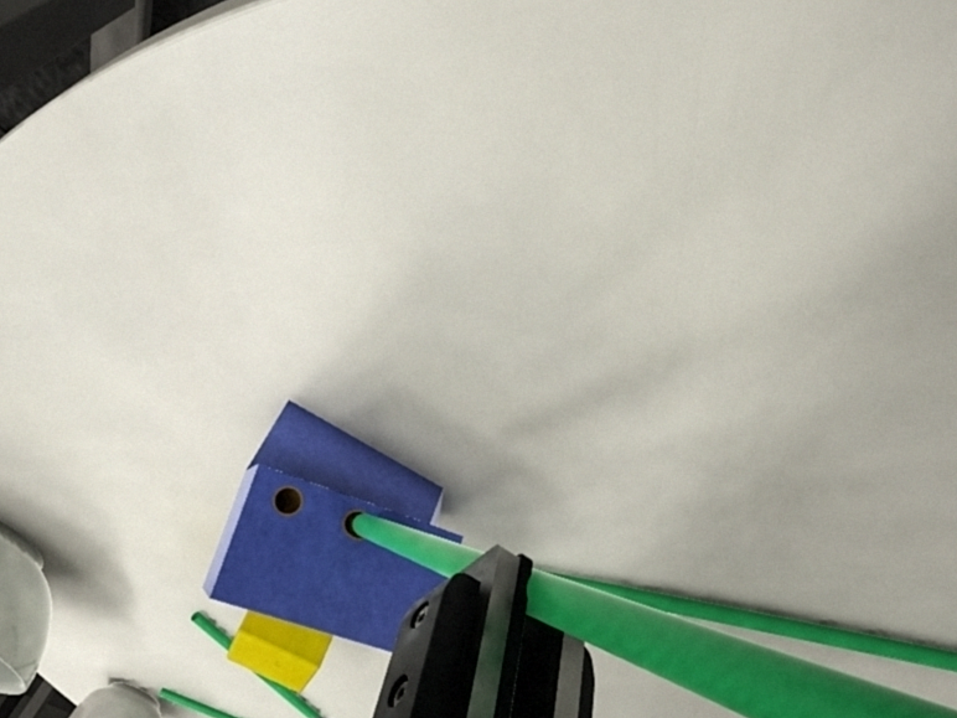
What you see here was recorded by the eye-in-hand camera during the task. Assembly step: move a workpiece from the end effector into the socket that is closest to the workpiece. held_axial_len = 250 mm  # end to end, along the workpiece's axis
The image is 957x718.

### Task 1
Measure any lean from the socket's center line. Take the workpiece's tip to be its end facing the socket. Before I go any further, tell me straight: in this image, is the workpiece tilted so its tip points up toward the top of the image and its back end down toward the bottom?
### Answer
Yes
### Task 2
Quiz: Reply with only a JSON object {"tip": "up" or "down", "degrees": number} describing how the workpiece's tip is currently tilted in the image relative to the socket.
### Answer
{"tip": "up", "degrees": 5}
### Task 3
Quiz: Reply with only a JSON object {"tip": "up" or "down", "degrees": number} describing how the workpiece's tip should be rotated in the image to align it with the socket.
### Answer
{"tip": "down", "degrees": 5}
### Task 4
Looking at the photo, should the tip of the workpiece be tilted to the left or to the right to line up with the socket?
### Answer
To the left.
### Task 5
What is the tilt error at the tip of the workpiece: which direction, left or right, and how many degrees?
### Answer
Right, 2°
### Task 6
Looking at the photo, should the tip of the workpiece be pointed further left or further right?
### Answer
It should be pointed further left.
